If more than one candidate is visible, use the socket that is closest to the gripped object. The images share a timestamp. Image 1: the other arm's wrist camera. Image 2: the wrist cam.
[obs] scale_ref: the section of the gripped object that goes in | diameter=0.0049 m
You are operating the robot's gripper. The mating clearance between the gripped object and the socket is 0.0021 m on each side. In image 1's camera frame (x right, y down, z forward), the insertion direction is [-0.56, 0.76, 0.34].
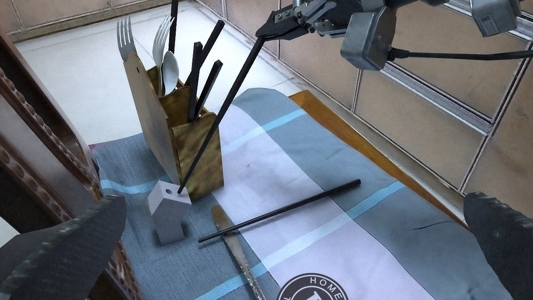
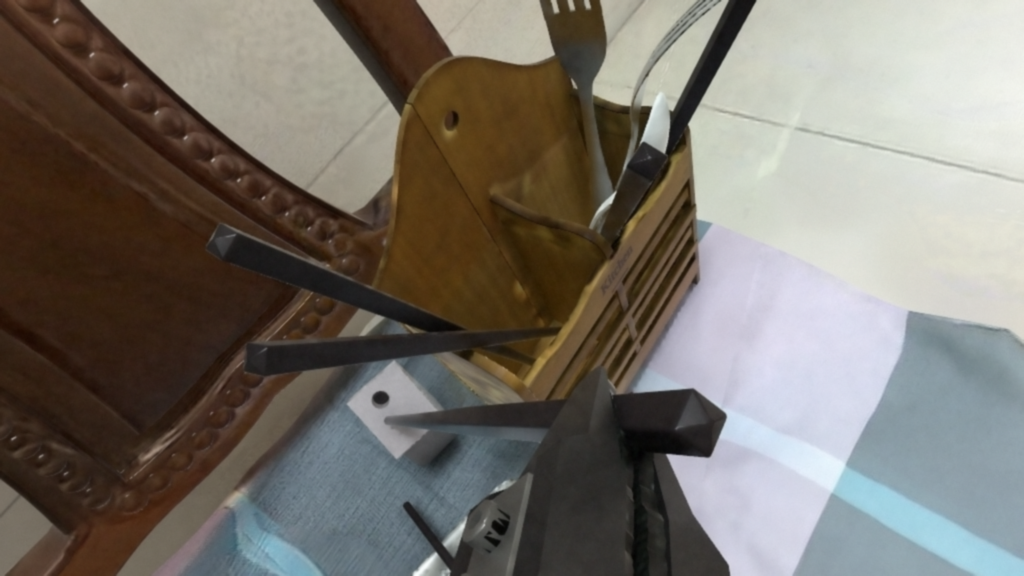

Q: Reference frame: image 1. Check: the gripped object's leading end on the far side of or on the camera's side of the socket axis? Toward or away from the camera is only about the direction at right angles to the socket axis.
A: Far side
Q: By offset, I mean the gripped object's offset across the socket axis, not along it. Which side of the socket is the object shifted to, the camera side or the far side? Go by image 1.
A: The far side, 2.3 mm.
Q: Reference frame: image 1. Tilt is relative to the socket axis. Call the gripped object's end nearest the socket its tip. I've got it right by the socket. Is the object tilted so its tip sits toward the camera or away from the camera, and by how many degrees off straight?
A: Tip toward the camera, 11°
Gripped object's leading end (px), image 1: (178, 193)
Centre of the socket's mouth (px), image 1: (169, 191)
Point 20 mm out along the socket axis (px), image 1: (177, 179)
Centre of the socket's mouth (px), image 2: (380, 399)
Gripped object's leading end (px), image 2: (388, 420)
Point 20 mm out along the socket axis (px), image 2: (380, 403)
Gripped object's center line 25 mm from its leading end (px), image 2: (397, 420)
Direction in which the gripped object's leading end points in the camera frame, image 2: [-0.37, 0.21, 0.91]
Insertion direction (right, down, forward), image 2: [-0.21, 0.09, 0.97]
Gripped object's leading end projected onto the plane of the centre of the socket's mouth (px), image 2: (388, 419)
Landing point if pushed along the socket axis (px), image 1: (177, 195)
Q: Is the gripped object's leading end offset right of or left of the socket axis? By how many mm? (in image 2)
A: 4.0 mm right
